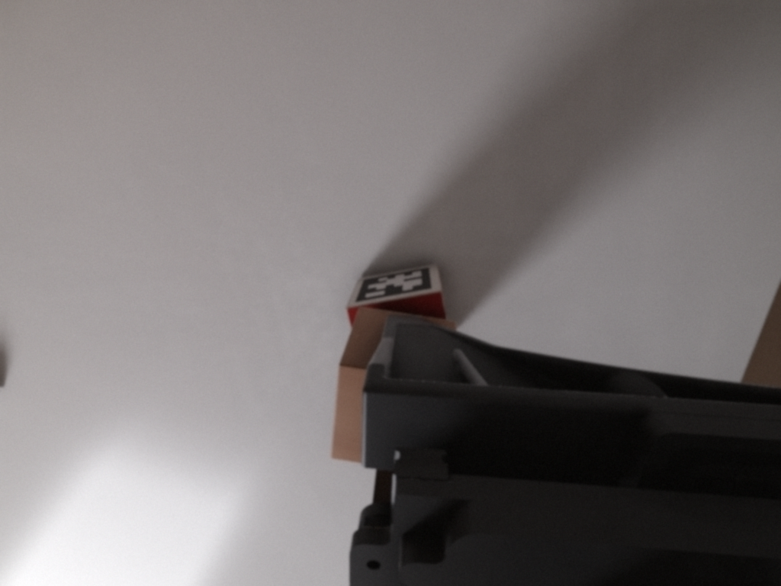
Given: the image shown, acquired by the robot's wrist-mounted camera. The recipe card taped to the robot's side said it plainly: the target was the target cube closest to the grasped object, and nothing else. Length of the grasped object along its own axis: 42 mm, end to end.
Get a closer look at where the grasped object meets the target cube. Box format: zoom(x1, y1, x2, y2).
zoom(290, 240, 470, 420)
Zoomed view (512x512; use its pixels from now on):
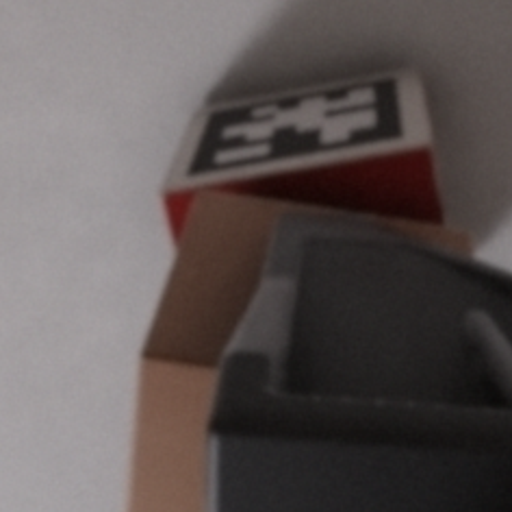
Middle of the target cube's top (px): (321, 294)
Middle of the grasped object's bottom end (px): (317, 326)
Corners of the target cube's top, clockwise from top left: (154, 191), (435, 140), (480, 393), (217, 434)
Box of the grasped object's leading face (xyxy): [173, 186, 476, 454]
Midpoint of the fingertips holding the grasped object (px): (318, 345)
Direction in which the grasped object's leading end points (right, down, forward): [0.08, -0.39, 0.92]
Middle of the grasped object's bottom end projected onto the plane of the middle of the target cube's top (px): (318, 317)
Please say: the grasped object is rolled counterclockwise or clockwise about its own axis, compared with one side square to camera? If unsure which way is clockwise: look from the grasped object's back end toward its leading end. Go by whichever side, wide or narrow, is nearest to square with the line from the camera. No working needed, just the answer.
Clockwise
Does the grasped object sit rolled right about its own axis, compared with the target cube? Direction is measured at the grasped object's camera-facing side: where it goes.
Yes
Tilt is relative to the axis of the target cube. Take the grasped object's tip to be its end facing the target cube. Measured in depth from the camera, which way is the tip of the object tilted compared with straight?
Toward the camera
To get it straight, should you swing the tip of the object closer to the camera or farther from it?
farther
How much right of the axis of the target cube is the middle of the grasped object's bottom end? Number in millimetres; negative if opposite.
0
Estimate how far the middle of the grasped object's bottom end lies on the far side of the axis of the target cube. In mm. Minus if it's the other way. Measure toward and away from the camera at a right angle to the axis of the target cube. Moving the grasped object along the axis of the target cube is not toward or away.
4
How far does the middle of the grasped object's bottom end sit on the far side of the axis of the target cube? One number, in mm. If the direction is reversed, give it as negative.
4
